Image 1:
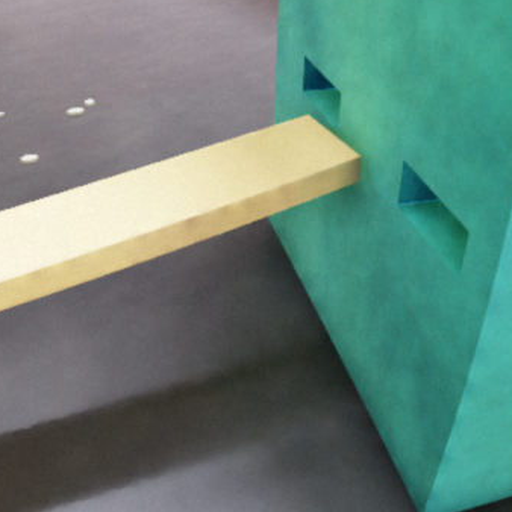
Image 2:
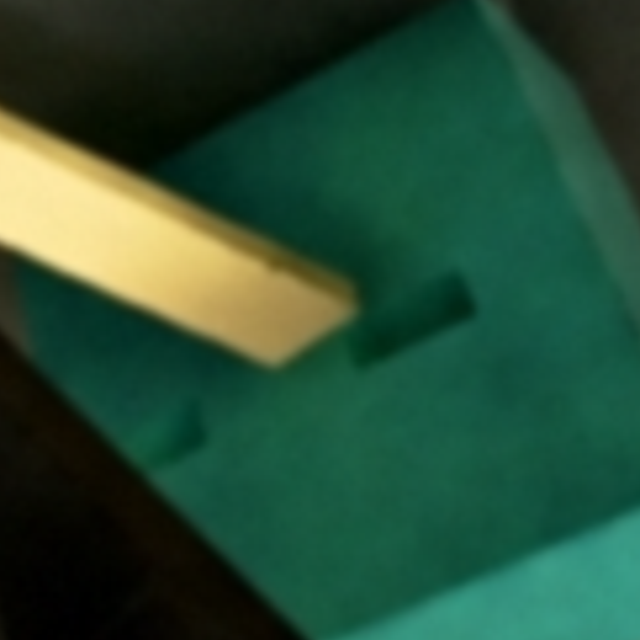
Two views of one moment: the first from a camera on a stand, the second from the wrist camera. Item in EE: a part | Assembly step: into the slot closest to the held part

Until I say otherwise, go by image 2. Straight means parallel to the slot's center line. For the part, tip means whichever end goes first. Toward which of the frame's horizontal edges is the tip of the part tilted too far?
Toward the top edge
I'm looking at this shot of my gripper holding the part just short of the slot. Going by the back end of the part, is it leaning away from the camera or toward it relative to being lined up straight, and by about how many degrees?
Away from the camera, 13°
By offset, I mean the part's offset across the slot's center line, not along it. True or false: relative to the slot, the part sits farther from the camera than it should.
True
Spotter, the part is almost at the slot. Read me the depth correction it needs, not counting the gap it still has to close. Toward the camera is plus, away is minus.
+6.6 mm
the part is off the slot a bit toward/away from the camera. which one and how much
away, 6.6 mm
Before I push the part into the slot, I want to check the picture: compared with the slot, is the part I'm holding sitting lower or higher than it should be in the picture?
lower
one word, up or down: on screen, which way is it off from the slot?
down
